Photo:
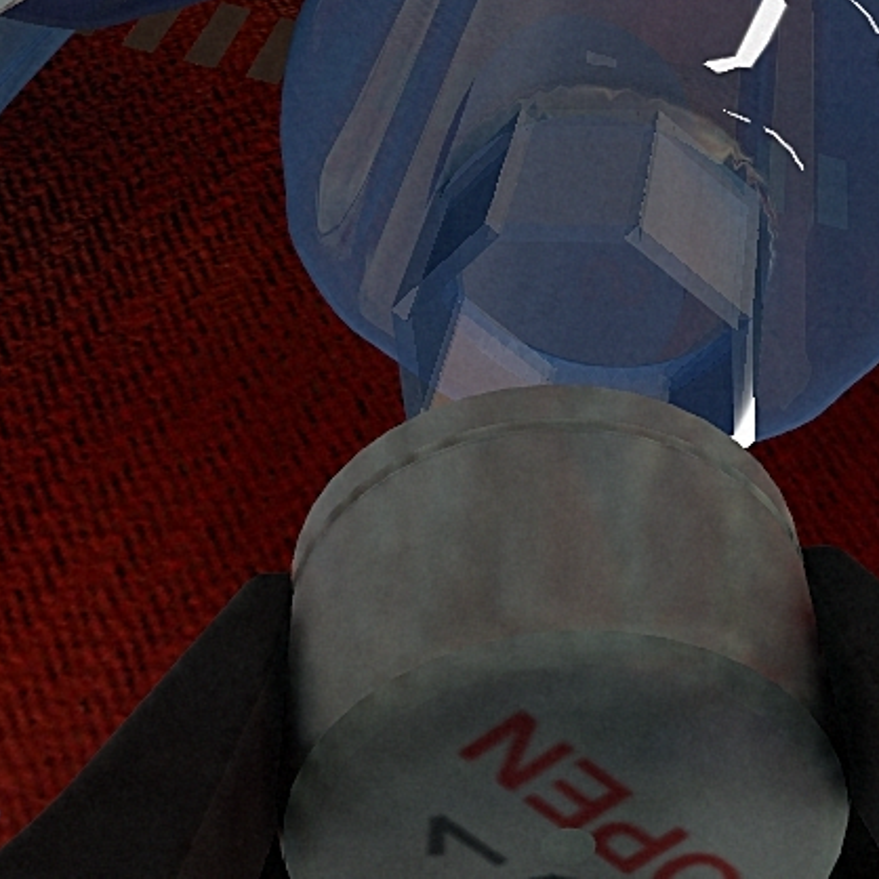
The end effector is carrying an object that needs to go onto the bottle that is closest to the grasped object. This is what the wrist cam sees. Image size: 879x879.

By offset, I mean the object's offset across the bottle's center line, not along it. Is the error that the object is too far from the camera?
Yes

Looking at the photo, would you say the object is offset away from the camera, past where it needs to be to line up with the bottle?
Yes

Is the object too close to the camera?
No.

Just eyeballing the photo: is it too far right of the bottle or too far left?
It's too far right.

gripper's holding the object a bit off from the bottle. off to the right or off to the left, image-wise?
to the right

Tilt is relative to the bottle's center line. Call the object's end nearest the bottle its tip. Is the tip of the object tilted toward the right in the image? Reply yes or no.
no

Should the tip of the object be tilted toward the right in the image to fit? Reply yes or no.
yes
